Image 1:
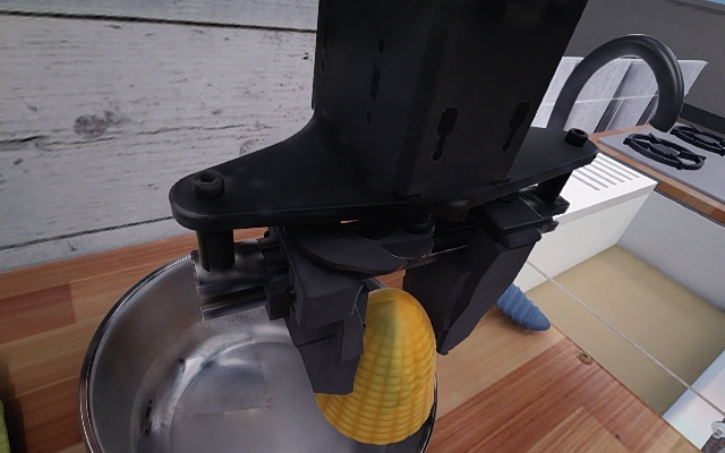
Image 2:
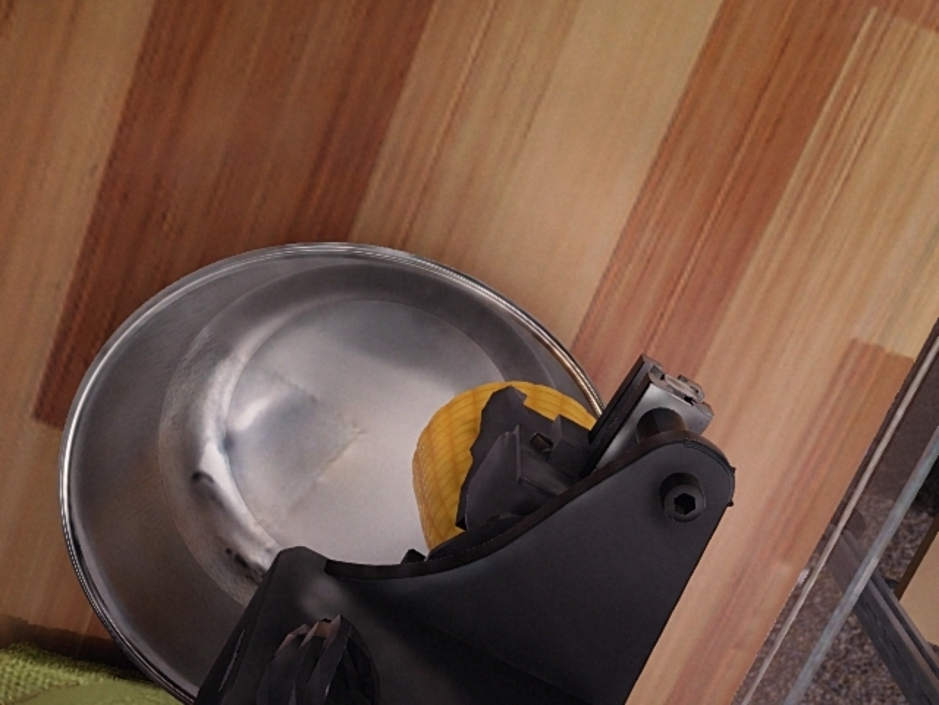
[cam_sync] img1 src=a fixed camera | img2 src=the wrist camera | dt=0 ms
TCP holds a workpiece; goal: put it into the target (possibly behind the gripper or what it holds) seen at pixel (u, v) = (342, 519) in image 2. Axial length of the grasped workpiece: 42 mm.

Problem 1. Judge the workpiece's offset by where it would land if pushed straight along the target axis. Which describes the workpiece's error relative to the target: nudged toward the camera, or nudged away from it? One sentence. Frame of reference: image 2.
It's nudged toward the camera.

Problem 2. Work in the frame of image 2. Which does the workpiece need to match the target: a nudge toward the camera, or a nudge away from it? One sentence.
It needs a nudge away from the camera.

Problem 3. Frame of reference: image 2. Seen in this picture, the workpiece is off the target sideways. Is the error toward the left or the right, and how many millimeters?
Toward the right, 31.7 mm

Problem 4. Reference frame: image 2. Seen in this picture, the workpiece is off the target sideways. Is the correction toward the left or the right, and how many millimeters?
Toward the left, 31.7 mm

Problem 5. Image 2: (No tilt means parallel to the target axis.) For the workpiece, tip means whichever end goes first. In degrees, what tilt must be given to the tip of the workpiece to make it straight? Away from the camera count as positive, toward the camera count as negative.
+5°

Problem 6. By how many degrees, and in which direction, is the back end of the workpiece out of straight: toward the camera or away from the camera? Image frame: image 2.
5°, away from the camera
